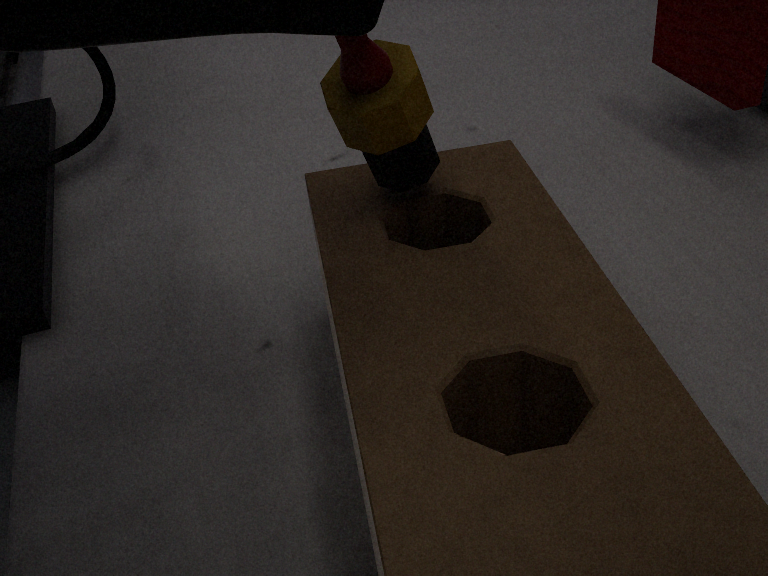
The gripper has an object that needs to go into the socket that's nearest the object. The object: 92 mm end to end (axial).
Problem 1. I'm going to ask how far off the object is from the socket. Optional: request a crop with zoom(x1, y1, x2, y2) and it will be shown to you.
zoom(230, 0, 660, 430)
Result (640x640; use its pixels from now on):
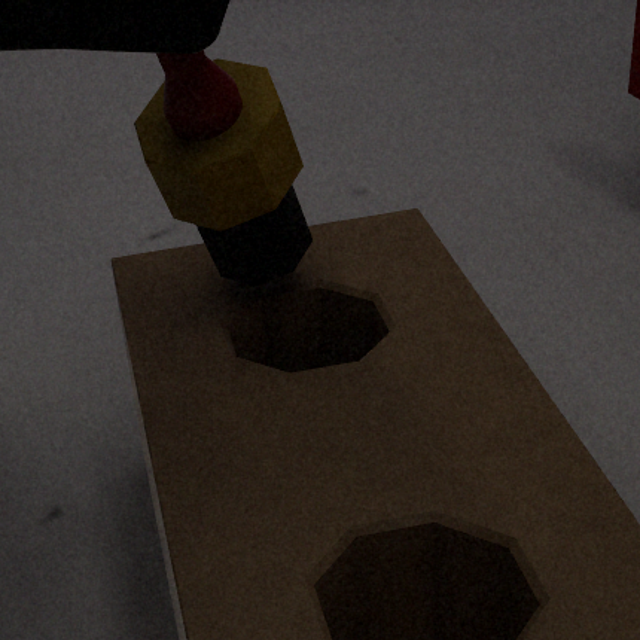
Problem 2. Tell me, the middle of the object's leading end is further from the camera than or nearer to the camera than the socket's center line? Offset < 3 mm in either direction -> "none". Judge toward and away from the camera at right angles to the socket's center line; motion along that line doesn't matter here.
Further
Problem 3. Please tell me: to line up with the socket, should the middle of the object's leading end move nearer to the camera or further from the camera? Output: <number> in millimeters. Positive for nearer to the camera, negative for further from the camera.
14.9
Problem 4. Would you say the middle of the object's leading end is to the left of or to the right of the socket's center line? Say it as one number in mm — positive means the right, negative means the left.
-6.1
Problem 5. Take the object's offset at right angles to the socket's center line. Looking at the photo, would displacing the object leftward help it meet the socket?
No
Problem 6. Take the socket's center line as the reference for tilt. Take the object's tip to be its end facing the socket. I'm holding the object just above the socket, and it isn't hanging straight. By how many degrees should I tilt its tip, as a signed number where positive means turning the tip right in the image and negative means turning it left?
-12°
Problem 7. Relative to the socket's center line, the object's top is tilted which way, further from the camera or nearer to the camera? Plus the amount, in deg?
Nearer, 21°
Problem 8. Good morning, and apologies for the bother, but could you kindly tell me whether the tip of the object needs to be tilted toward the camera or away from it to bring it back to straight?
Toward
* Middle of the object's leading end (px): [262, 245]
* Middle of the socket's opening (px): [306, 323]
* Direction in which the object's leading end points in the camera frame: [0.29, 0.51, 0.81]
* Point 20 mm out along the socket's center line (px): [298, 206]
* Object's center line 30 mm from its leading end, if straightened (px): [246, 65]
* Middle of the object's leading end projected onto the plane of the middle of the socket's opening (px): [265, 280]
